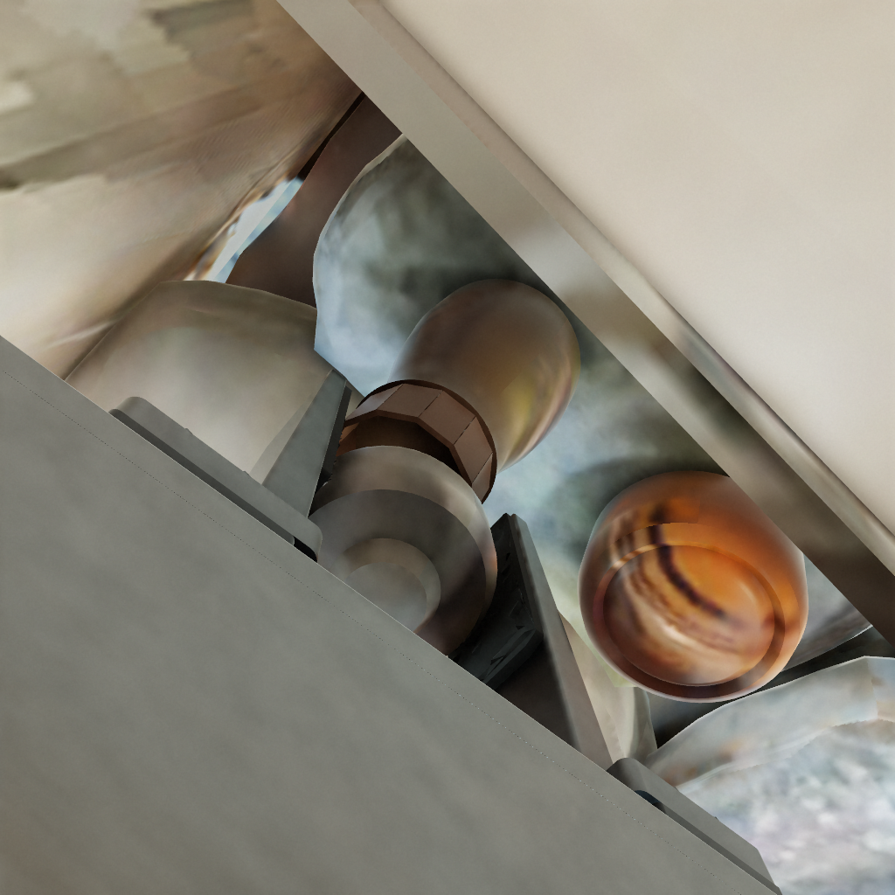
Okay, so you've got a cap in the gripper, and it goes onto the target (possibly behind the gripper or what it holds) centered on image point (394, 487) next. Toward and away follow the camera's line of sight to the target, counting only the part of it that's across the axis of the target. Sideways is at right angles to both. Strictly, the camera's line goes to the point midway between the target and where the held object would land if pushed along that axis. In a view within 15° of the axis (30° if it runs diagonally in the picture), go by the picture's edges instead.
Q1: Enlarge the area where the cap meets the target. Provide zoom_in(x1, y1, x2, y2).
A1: zoom_in(170, 310, 550, 690)
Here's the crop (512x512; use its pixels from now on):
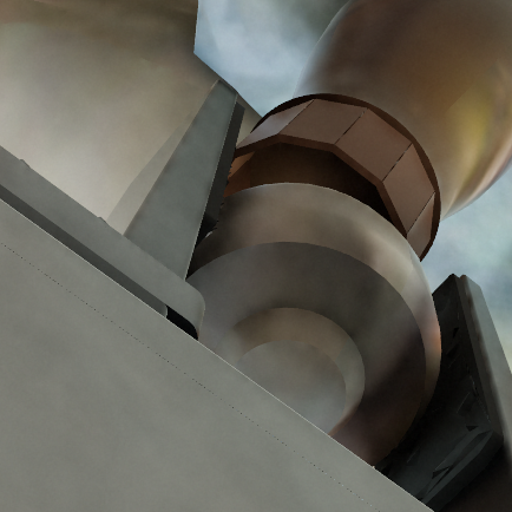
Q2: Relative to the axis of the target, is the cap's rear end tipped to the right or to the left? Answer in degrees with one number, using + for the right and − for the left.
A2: 13
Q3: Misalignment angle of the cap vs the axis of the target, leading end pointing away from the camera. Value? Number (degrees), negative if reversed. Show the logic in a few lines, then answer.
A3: Leading end at [289, 311]
20 mm back along its center line: [286, 373]
If it were straight, that would be at [235, 383]
The difference has a component of 33.0 px nearer to the camera
At about 5.79 px/mm, that's 33.0 / 5.79 = 5.7 mm
Its rear end leans asin(5.7 / 20) = 17° that way, so its leading end points further from the camera
Final answer: 17
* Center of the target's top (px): [302, 238]
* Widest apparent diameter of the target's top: 219 px
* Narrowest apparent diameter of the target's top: 182 px
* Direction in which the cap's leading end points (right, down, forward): [-0.05, -0.31, 0.95]
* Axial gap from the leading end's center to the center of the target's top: 20.2 mm
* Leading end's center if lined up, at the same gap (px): [254, 296]
